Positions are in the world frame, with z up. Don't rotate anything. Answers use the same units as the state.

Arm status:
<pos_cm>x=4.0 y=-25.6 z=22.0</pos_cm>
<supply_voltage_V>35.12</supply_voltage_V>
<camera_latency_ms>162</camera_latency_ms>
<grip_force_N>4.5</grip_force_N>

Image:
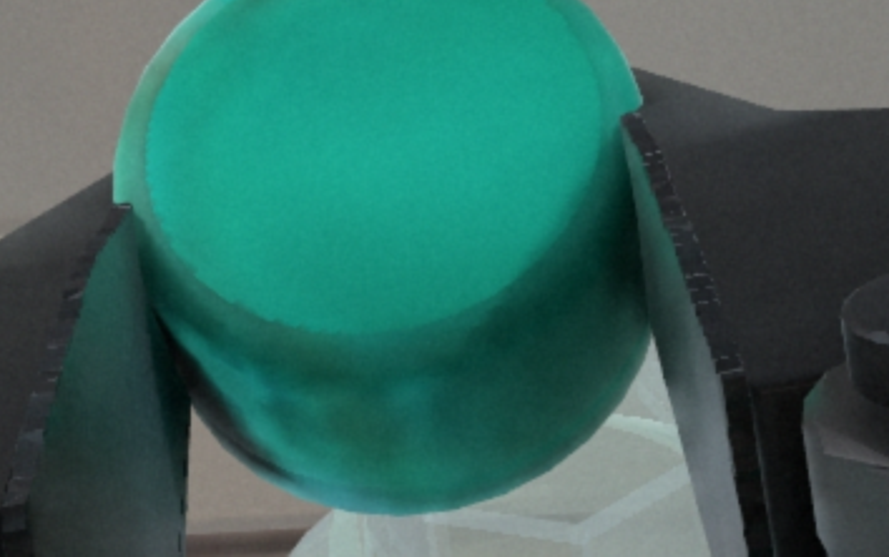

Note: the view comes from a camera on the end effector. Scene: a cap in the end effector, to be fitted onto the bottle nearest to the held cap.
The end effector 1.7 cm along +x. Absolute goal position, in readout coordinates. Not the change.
x=5.7 y=-25.6 z=22.0
